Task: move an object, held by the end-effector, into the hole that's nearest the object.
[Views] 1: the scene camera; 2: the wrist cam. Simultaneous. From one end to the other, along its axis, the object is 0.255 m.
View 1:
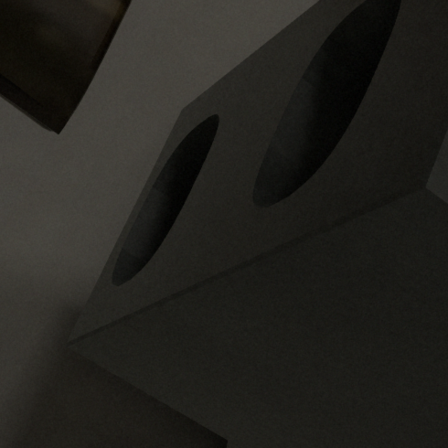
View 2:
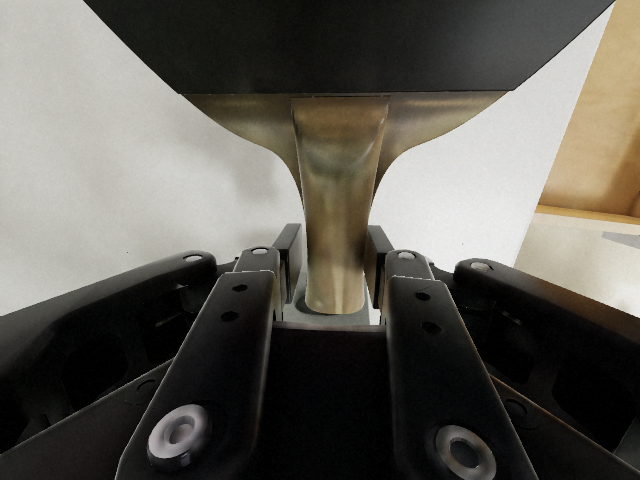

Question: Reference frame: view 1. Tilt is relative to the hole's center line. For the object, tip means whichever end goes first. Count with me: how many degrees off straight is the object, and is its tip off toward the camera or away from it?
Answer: 4 degrees, toward the camera.
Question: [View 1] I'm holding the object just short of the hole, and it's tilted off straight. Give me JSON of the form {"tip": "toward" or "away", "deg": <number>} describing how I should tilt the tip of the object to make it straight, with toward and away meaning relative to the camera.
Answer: {"tip": "away", "deg": 4}
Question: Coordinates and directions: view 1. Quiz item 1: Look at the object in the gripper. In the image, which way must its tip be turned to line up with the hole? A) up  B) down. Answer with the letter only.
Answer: B
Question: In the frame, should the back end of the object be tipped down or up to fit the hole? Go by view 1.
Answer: up
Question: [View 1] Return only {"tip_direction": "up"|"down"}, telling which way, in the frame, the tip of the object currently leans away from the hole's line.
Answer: {"tip_direction": "up"}
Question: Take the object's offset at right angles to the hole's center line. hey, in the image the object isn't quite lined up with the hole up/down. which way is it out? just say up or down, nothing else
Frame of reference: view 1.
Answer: up
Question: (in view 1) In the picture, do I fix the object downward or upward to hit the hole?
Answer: Fix it downward in the picture.
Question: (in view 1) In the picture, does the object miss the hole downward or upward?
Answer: It misses upward in the picture.
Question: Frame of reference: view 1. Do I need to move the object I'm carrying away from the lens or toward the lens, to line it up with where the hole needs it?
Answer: I need to move it away from the lens.
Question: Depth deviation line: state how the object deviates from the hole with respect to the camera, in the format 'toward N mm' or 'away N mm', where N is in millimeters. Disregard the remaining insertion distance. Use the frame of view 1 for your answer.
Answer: toward 10.3 mm
